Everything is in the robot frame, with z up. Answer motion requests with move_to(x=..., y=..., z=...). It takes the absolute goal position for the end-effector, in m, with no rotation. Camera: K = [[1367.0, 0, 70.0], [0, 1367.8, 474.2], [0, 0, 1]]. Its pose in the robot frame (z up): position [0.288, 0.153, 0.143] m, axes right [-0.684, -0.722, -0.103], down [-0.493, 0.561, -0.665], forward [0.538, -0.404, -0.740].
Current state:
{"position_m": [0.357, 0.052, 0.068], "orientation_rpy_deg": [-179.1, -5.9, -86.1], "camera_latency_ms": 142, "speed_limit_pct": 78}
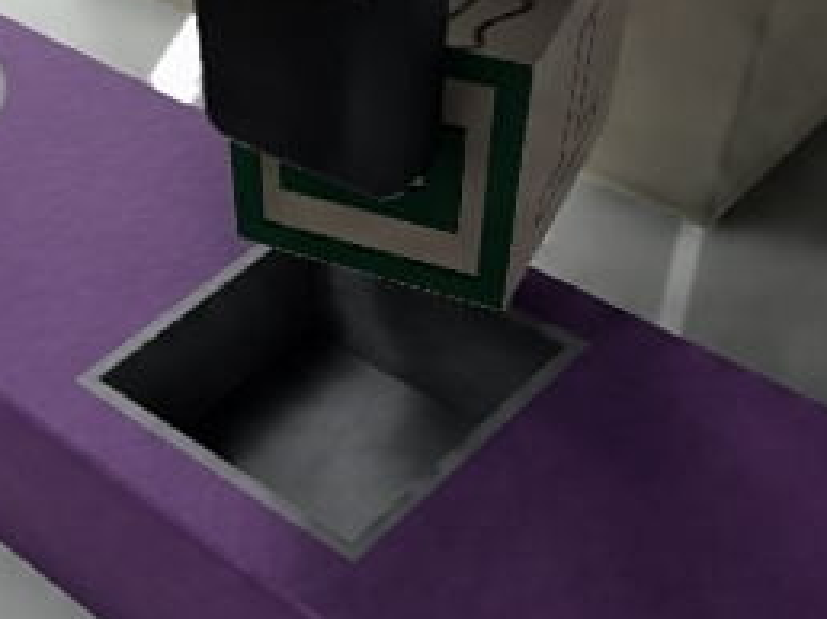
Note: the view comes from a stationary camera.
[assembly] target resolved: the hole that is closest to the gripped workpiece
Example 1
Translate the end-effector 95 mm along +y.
move_to(x=0.357, y=0.147, z=0.068)
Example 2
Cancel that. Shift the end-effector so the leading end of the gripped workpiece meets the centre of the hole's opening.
move_to(x=0.354, y=0.071, z=0.057)
